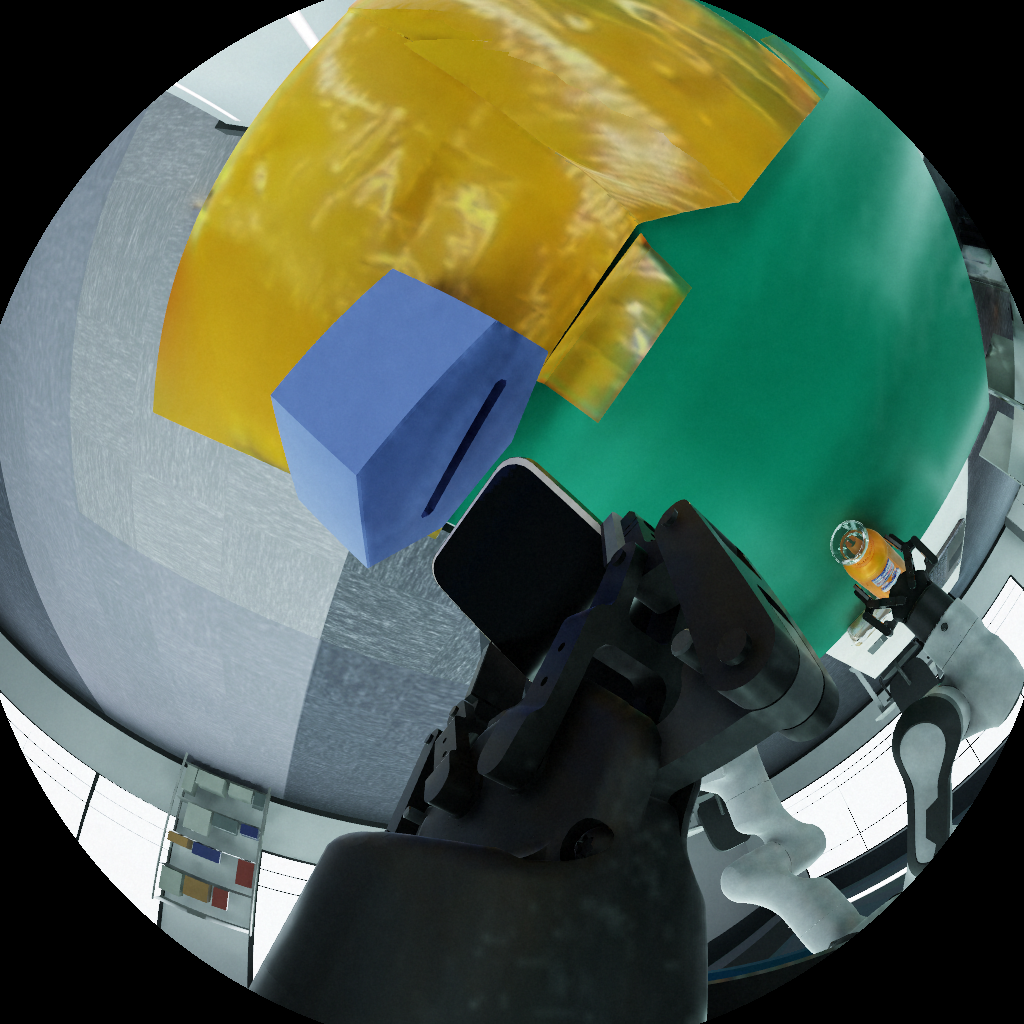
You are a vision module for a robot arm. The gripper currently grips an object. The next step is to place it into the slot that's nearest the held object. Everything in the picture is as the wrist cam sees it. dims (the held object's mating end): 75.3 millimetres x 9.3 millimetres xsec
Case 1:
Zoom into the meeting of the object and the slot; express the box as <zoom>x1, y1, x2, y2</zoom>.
<zoom>230, 250, 640, 660</zoom>
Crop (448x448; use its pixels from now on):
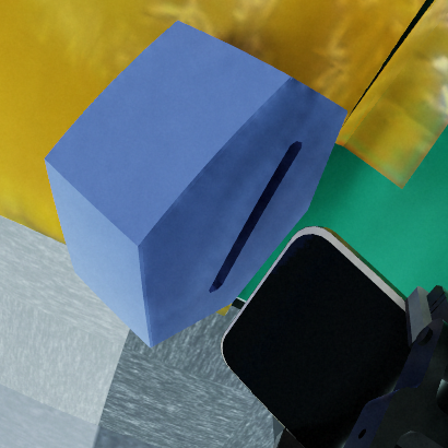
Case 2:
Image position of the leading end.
[258, 286]
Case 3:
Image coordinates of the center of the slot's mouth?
[252, 221]
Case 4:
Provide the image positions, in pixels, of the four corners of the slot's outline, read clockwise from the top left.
[293, 140], [304, 143], [220, 288], [206, 294]
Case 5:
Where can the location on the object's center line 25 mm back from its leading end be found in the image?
[301, 330]
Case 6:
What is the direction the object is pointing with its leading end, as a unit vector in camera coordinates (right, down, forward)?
[-0.69, -0.68, 0.24]
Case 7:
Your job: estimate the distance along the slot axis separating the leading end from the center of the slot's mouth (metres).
0.020
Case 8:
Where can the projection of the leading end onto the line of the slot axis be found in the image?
[289, 249]
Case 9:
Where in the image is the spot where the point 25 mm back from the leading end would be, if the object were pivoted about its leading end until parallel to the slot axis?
[307, 324]
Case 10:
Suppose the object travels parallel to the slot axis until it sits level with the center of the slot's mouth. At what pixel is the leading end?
[222, 257]
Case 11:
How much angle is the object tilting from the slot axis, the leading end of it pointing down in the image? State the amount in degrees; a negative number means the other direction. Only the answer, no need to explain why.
-7
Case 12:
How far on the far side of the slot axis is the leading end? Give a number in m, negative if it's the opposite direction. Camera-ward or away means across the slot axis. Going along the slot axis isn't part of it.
-0.002
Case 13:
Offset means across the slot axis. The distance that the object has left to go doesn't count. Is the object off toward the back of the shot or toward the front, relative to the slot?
Toward the front
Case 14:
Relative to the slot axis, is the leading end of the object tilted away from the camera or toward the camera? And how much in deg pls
6° away
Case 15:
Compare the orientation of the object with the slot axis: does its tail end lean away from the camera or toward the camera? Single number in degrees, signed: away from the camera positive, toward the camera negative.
-6
